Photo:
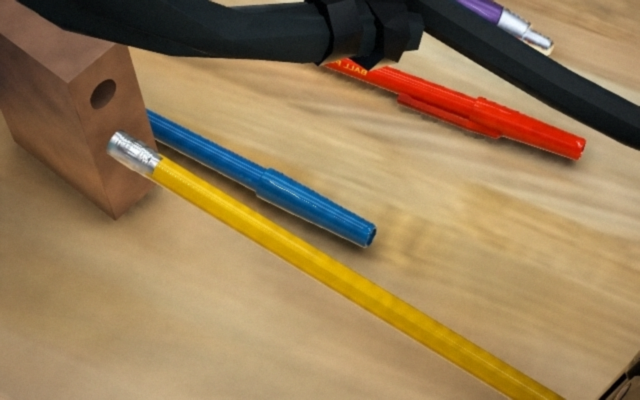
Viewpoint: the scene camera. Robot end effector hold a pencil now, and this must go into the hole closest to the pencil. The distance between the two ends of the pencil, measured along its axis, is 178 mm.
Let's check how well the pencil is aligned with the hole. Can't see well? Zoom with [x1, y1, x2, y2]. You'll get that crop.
[20, 30, 200, 210]
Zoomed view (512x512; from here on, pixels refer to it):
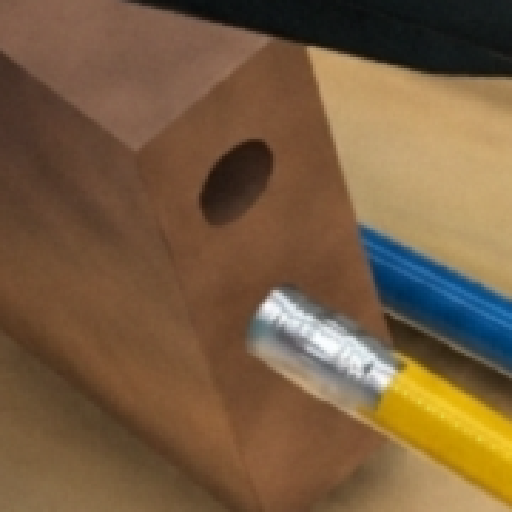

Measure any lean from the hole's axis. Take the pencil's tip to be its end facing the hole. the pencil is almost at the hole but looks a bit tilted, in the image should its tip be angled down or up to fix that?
its tip should be angled up.

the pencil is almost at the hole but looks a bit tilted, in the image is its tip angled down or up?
its tip is angled down.

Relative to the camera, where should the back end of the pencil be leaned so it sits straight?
Toward the camera

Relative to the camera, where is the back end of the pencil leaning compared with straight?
Away from the camera
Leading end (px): (270, 319)
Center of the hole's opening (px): (236, 182)
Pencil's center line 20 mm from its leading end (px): (439, 421)
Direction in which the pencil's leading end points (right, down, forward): [-0.83, -0.50, 0.25]
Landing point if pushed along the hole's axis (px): (188, 256)
